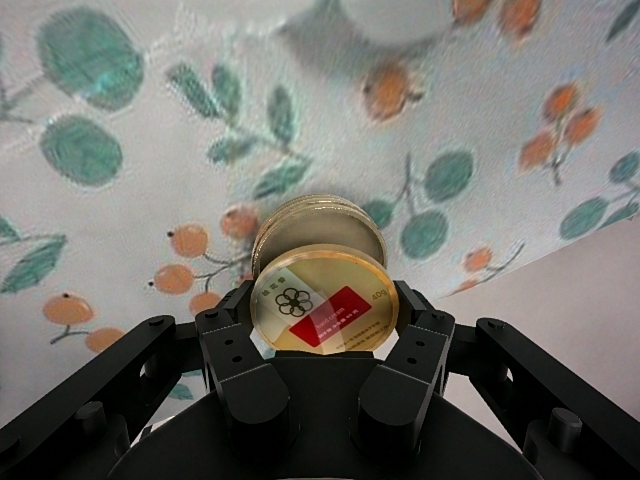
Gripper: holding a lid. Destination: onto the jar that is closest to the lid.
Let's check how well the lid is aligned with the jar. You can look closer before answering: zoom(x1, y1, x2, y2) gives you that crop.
zoom(170, 120, 450, 400)
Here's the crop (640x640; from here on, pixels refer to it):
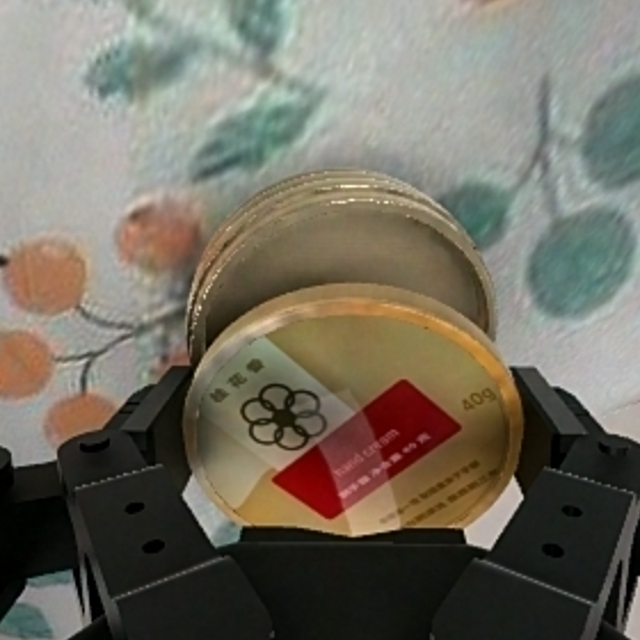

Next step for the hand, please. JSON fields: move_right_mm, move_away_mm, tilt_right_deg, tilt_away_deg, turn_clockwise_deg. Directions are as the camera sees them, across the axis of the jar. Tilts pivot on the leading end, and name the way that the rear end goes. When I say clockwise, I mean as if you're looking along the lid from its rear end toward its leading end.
{"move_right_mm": 5.2, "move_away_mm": -14.6, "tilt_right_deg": 11, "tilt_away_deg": 1, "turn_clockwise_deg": 0}
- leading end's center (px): [352, 425]
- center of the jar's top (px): [350, 347]
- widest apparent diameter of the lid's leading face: 328 px
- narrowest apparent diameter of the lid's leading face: 252 px
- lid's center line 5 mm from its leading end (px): [352, 440]
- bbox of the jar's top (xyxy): [190, 198, 496, 466]
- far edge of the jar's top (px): [385, 457]
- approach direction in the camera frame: [-0.18, -0.43, 0.88]
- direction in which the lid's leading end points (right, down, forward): [0.01, -0.47, 0.88]
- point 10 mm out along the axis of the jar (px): [359, 372]
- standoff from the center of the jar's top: 8.4 mm
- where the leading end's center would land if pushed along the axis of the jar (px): [345, 402]
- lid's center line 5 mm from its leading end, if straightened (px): [357, 439]
